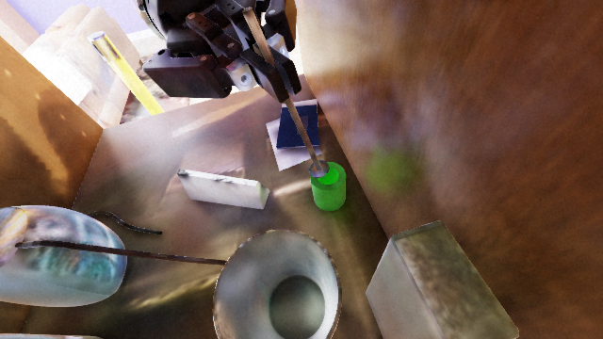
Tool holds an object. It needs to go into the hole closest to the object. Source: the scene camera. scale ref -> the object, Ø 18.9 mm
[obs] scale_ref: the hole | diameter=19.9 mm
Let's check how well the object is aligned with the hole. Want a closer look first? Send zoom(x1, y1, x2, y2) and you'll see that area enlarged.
zoom(280, 120, 380, 220)
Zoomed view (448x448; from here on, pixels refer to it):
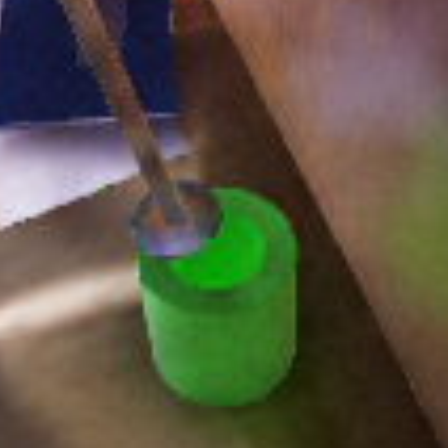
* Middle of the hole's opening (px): [214, 248]
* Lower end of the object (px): [178, 222]
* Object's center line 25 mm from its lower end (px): [144, 147]
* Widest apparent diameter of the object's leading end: 92 px
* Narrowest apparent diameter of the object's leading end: 71 px
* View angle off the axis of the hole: 35.1 degrees
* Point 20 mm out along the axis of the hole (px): [209, 188]
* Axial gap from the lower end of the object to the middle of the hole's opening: 0.0044 m
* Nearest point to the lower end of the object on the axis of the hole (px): [213, 236]
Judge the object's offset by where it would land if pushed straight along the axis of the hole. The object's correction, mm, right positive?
6.9 mm
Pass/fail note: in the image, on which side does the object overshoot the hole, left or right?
Left
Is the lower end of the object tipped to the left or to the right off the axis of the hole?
Right
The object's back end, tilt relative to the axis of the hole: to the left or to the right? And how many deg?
10.4 degrees left
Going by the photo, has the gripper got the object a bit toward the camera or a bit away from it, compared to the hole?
A bit away from the camera, 4.5 mm.
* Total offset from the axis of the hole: 0.0083 m
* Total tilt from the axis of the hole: 10.4 degrees
